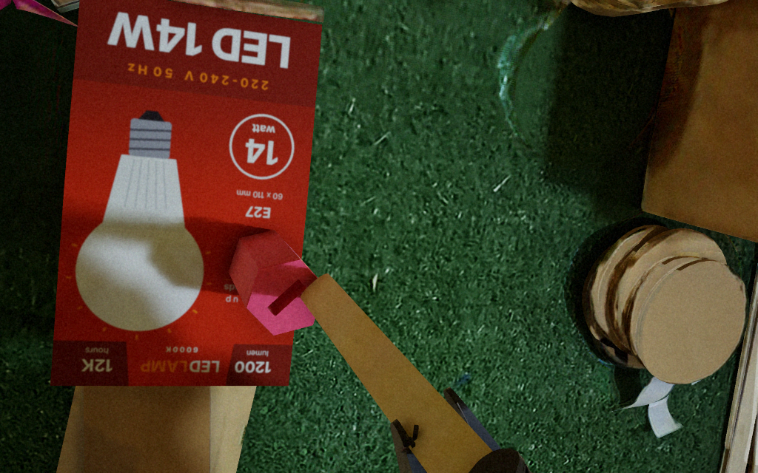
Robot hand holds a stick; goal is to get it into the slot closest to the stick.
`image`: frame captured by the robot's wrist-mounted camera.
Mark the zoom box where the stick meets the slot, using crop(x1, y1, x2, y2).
crop(230, 180, 410, 360)
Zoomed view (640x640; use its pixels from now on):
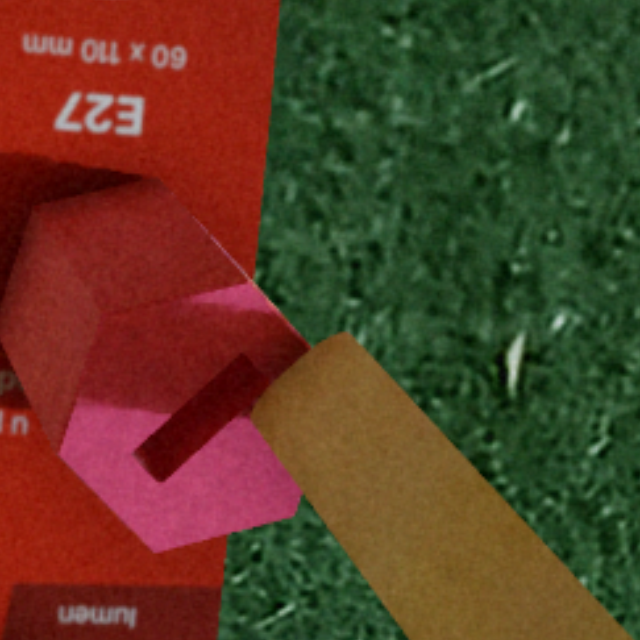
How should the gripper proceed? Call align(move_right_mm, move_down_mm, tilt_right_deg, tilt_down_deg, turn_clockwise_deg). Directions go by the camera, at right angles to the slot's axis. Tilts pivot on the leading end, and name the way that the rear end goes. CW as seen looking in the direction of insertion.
align(-7.6, 3.0, -1, -1, -1)
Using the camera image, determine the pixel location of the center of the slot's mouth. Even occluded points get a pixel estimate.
(201, 418)
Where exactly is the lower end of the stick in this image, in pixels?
(299, 374)
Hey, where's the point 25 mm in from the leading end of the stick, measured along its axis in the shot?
(382, 476)
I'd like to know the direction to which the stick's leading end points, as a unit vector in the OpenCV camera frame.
[-0.30, -0.22, 0.93]
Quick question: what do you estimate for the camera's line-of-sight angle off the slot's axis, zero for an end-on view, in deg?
19
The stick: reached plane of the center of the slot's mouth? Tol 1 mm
yes
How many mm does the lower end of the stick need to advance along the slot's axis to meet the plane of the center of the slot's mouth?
1 mm
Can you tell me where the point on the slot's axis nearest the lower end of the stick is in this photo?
(202, 421)
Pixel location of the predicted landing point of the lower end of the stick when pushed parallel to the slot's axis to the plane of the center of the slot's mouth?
(297, 372)
